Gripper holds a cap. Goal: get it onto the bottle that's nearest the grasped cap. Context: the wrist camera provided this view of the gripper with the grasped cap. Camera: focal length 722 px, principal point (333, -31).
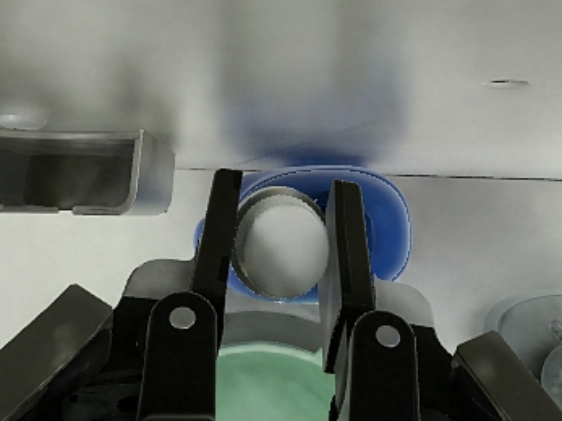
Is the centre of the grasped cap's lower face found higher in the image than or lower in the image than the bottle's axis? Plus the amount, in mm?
lower, 0.5 mm
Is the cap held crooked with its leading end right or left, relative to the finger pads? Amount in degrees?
left, 1 deg
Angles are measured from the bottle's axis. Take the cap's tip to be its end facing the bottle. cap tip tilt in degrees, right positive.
-4
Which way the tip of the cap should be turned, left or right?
It should be turned to the right.
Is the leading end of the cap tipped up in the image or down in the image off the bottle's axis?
up
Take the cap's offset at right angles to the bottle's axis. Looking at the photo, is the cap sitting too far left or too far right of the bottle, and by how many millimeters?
Too far left, 14.9 mm
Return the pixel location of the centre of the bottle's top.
(335, 237)
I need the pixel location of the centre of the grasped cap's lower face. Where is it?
(276, 239)
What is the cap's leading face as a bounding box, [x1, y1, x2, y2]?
[226, 186, 326, 294]
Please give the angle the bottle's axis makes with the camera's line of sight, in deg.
6 deg
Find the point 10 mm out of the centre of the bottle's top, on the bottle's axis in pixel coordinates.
(339, 238)
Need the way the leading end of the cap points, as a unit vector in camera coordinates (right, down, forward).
[-0.16, 0.27, 0.95]
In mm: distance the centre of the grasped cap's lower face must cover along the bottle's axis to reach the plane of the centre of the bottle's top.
Unclear from nearly end-on: roughly 0 to 19 mm. A side view would help.
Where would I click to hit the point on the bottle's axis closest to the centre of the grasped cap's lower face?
(336, 237)
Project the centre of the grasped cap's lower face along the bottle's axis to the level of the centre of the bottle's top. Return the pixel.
(276, 239)
